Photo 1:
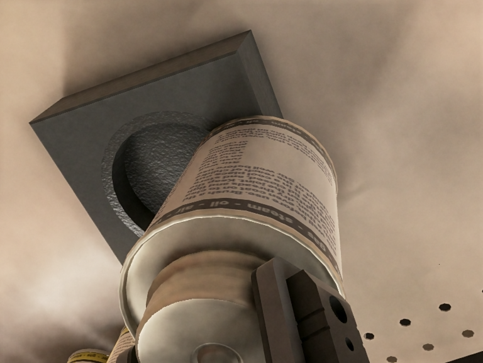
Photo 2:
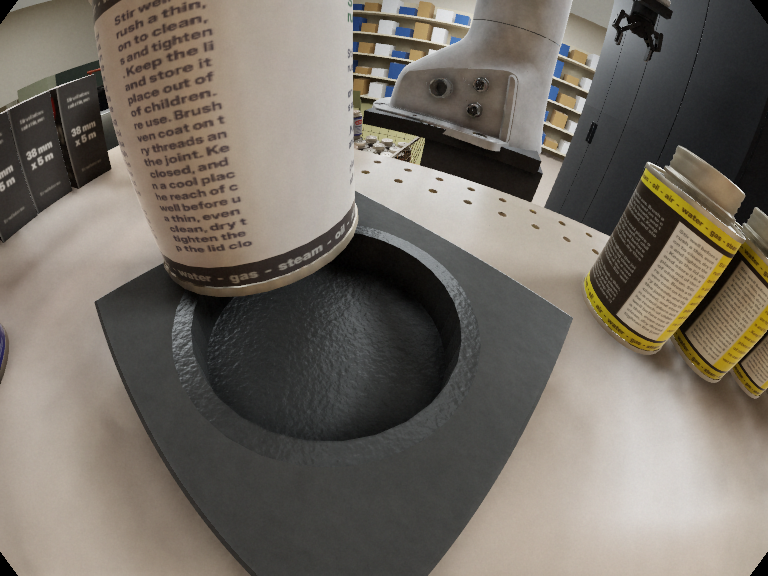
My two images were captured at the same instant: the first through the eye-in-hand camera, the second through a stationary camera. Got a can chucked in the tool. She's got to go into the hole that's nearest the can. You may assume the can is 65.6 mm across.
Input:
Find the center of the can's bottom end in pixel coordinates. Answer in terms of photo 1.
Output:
(260, 187)

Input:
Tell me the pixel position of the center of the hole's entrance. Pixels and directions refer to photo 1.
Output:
(183, 191)

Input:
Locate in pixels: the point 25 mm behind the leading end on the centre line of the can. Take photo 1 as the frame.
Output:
(253, 215)

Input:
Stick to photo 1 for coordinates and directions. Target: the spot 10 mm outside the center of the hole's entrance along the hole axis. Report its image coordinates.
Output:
(177, 204)

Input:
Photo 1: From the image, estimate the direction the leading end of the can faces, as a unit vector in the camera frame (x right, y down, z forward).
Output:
[0.15, -0.44, 0.89]

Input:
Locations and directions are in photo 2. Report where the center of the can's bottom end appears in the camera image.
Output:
(257, 224)

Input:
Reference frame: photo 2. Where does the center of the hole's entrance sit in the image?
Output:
(326, 306)

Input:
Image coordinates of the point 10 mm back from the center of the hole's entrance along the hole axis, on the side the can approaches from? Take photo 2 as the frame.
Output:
(327, 278)

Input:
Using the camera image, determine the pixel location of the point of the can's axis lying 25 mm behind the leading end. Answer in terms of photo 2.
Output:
(242, 152)

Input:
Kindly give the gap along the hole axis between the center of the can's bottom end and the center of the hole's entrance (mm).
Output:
5

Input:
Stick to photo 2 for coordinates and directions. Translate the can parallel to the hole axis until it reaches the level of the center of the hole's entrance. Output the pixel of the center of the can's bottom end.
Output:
(258, 236)

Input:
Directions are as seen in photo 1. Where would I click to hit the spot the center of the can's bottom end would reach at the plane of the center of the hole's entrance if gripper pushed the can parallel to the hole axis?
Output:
(262, 181)

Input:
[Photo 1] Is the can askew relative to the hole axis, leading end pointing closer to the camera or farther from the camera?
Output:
farther

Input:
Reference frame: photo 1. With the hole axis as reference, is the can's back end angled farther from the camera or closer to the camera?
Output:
closer

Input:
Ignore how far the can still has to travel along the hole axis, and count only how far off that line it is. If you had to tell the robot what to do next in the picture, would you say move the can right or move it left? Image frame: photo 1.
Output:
I'd say move it left.

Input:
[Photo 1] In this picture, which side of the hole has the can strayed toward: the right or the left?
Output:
It has strayed toward the right.

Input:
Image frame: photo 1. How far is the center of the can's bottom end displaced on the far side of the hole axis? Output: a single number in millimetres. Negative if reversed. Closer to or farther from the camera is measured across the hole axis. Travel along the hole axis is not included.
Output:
-23

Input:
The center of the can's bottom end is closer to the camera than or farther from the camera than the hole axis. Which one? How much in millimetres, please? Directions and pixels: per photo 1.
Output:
23 mm closer
